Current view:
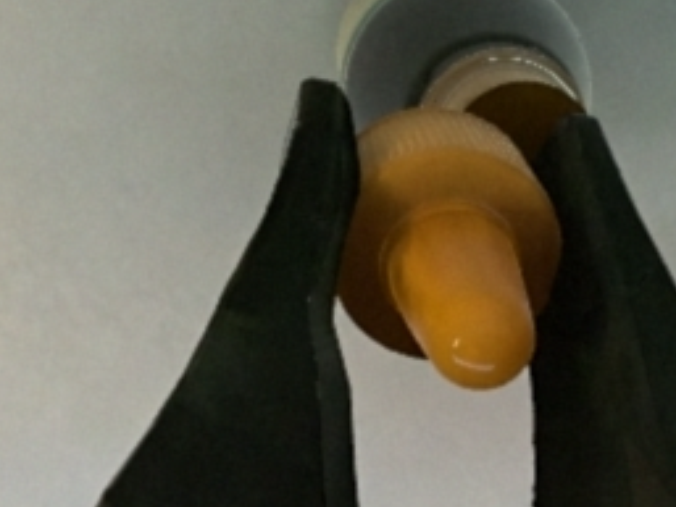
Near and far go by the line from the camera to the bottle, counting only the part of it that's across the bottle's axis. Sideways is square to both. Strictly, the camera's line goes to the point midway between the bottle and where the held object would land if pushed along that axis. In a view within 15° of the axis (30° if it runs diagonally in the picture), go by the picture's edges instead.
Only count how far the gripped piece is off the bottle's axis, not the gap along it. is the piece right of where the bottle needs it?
no

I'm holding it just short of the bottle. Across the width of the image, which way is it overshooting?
To the left.

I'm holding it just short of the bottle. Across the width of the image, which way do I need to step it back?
To the right.

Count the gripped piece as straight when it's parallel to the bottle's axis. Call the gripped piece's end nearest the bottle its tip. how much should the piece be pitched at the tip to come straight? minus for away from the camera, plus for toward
-5°
